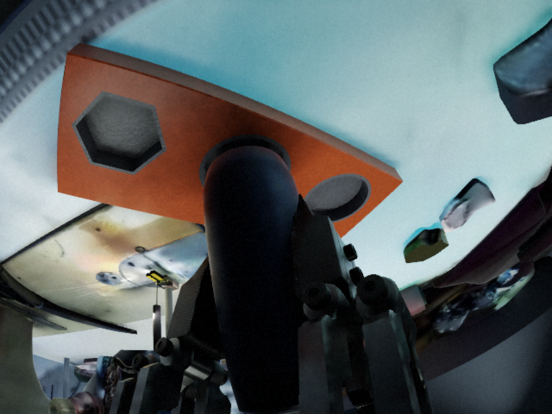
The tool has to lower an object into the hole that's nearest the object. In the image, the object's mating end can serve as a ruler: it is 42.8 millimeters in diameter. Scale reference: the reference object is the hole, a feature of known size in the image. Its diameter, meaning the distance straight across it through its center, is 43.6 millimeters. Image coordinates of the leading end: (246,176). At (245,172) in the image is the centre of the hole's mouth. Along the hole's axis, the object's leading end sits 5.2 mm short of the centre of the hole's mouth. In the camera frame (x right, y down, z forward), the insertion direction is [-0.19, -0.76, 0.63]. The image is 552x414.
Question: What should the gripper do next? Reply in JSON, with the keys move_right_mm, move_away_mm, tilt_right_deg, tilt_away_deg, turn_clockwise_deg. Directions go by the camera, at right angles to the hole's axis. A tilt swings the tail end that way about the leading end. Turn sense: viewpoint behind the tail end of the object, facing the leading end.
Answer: {"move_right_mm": -0.1, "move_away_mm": 2.3, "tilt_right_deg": 0, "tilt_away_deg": 0, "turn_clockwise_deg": 0}
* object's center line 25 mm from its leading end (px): (253,215)
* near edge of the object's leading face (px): (241,144)
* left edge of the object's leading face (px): (207,183)
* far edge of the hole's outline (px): (250,200)
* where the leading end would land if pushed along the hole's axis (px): (245,169)
